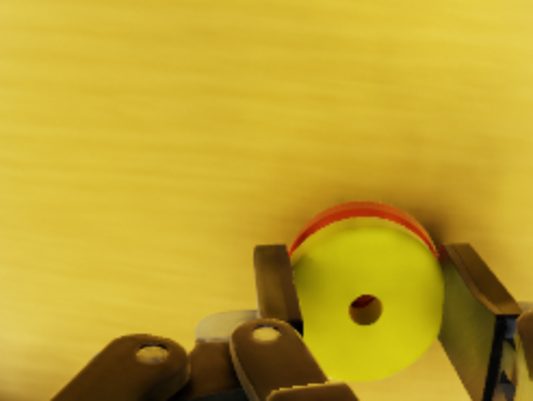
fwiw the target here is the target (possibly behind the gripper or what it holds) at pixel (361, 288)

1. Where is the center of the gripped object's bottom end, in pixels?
(359, 293)
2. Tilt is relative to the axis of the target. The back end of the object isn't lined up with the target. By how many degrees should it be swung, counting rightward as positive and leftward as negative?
-10°
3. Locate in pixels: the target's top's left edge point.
(281, 288)
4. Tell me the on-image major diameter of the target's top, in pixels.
160 px
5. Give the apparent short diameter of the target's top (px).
144 px
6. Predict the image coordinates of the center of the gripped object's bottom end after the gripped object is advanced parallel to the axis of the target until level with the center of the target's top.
(359, 287)
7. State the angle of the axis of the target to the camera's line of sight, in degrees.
24°
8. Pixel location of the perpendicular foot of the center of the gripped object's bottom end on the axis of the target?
(361, 294)
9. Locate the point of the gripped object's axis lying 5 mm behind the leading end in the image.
(362, 302)
